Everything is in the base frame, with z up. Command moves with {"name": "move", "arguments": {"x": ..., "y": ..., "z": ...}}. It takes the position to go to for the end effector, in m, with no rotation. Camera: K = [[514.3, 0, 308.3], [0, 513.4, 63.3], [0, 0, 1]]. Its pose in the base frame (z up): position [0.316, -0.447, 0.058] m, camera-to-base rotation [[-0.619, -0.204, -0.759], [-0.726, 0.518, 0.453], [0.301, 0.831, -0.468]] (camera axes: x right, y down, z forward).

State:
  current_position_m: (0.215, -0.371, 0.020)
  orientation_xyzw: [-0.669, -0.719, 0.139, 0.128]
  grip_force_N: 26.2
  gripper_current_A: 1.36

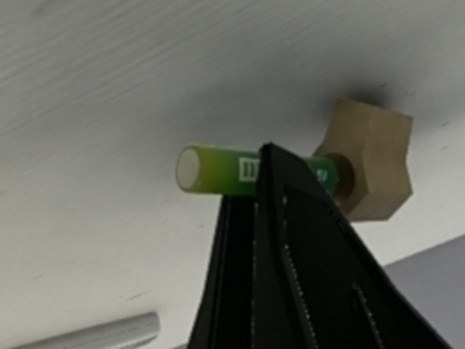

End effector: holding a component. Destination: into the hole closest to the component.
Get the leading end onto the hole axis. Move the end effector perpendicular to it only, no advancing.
{"name": "move", "arguments": {"x": 0.215, "y": -0.371, "z": 0.020}}
